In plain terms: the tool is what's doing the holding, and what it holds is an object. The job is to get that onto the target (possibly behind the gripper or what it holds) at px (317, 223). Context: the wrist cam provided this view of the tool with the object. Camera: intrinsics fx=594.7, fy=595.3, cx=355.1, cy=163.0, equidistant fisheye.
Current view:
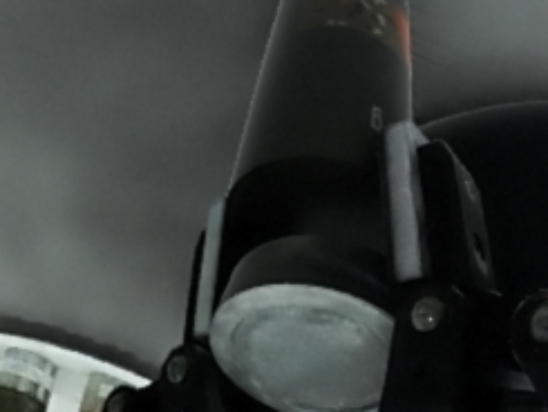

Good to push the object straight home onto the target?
Not yet. Tilt the object's tail end 8 degrees right and 11 degrees away from the camera, pivoting on its leading end. Move the object 4.3 mm left and 2.6 mm toward the camera. Then guide it straight on.
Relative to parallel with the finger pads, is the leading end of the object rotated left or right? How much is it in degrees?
Right, 1 degree
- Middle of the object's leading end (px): [328, 313]
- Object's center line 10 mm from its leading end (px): [317, 353]
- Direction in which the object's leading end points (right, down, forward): [0.17, -0.56, 0.81]
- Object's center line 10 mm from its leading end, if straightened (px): [324, 360]
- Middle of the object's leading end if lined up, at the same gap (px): [307, 304]
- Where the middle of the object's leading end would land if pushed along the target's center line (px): [336, 232]
